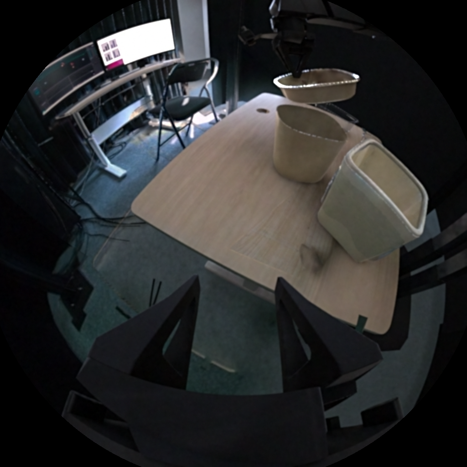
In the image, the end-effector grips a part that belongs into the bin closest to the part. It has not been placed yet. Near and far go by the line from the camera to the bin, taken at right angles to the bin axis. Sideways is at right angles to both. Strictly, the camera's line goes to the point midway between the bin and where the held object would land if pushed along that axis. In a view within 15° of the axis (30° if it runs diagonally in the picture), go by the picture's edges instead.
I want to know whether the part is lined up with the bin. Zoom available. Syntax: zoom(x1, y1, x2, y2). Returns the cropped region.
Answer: zoom(250, 40, 400, 190)
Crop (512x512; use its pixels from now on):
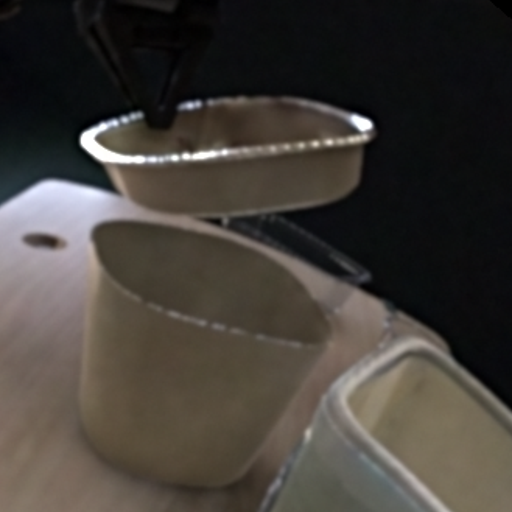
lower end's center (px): [234, 179]
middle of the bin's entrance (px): [213, 272]
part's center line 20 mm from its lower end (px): [226, 147]
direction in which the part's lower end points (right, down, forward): [0.42, 0.49, 0.77]
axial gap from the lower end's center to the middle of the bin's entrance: 58.4 mm
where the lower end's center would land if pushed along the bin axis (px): [210, 263]
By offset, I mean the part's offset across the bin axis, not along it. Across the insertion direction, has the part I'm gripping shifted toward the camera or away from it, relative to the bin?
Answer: It has shifted away from the camera.
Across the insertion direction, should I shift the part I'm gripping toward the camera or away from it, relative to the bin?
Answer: I should shift it toward the camera.
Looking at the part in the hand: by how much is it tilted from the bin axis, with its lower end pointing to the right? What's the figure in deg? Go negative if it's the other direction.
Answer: +24
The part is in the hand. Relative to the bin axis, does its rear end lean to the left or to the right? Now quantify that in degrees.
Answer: left, 24°
